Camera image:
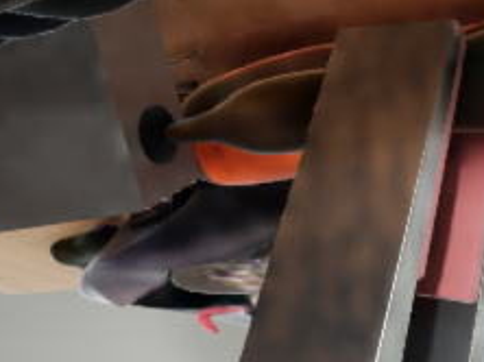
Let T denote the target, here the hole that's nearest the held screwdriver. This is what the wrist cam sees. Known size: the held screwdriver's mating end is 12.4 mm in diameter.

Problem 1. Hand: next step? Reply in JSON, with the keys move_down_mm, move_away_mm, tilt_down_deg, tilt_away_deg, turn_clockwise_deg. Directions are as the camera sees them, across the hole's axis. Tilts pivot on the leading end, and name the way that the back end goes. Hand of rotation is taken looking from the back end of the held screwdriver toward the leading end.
{"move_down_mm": -0.2, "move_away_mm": -3.9, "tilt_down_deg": -1, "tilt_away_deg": 11, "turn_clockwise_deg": 0}
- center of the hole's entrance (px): (159, 134)
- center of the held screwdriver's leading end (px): (170, 133)
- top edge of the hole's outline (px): (153, 104)
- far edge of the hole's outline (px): (177, 131)
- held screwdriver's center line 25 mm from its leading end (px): (252, 120)
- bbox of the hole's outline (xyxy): [138, 104, 178, 165]
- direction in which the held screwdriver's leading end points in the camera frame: [-0.86, 0.14, 0.48]
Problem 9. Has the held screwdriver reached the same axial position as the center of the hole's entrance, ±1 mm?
yes
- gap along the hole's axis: 0.2 mm
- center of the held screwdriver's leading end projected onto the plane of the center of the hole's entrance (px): (169, 133)
